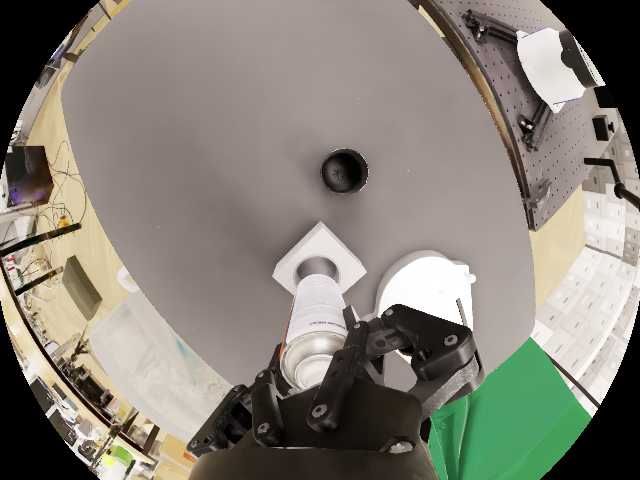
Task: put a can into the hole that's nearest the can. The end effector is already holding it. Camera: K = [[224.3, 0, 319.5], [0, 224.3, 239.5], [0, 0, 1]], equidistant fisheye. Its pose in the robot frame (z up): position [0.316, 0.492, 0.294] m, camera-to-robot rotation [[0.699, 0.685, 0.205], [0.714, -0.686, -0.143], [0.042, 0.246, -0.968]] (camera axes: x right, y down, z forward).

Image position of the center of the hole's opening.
(317, 277)
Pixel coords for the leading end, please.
(317, 294)
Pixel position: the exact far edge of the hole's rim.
(318, 296)
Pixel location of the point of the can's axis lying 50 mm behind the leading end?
(318, 310)
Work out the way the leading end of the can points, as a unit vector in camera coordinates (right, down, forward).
[-0.02, -0.09, 1.00]
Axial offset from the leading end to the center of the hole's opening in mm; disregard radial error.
Hard to tell at this size: roughly 2 to 30 mm. A closer look would settle it.
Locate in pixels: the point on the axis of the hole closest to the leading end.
(317, 281)
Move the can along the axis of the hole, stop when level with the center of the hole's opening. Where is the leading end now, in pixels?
(317, 290)
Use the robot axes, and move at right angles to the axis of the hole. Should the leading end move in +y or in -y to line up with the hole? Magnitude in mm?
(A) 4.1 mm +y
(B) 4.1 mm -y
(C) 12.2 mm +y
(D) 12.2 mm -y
C
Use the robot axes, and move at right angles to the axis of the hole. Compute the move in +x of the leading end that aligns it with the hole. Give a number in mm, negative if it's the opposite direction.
-12.7
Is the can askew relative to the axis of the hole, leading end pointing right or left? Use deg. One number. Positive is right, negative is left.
0
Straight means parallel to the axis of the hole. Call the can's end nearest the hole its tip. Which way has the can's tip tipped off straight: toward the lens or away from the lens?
Away from the lens, by 9°.
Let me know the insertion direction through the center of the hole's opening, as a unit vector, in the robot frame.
[0.00, 0.00, -1.00]
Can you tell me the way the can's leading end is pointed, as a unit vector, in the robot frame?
[0.13, -0.10, -0.99]
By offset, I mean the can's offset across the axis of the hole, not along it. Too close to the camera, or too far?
Too far.
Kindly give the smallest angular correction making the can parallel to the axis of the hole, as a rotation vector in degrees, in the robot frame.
[6, 7, 0]
